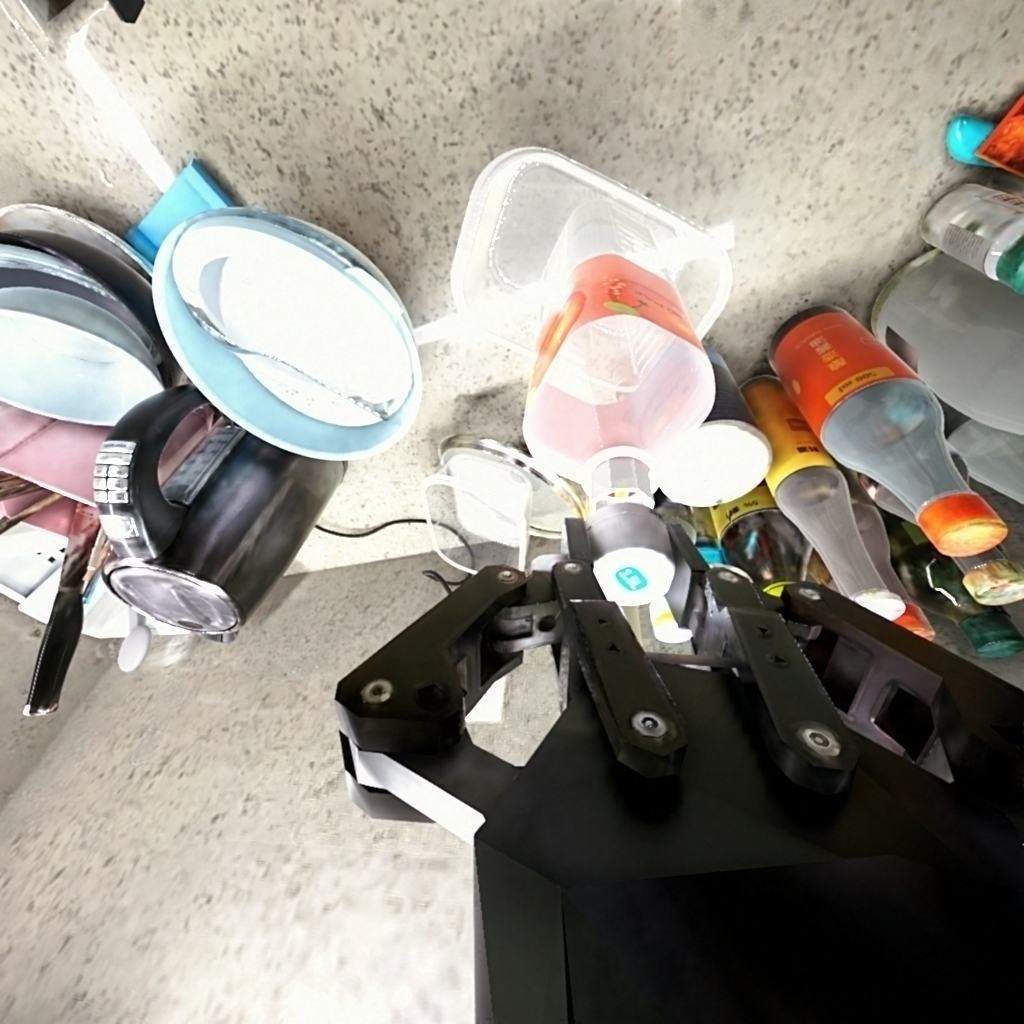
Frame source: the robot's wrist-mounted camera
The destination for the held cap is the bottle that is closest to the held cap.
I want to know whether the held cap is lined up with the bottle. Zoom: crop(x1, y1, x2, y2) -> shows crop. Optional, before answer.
crop(550, 460, 710, 620)
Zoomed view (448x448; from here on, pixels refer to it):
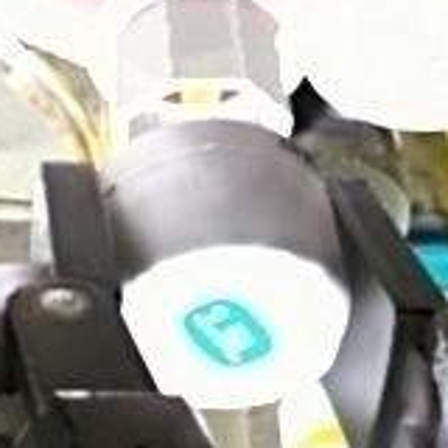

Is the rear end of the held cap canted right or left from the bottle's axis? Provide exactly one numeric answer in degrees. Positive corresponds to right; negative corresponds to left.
+3

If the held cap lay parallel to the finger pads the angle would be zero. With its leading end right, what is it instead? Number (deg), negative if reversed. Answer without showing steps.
0

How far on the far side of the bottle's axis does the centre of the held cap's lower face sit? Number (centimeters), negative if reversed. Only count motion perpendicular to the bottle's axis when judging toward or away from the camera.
-0.2

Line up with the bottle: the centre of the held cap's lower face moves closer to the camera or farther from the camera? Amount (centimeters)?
farther, 0.2 cm

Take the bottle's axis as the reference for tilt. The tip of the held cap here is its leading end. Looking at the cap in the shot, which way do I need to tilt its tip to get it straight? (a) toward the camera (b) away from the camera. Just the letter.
a

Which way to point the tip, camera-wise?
Toward the camera.
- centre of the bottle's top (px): (199,141)
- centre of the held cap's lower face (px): (205,207)
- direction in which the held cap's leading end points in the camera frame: [0.07, -0.65, 0.76]
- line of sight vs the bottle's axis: 46°
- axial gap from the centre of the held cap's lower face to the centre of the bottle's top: 1.4 cm
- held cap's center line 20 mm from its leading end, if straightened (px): (217,330)
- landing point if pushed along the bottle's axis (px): (197,133)
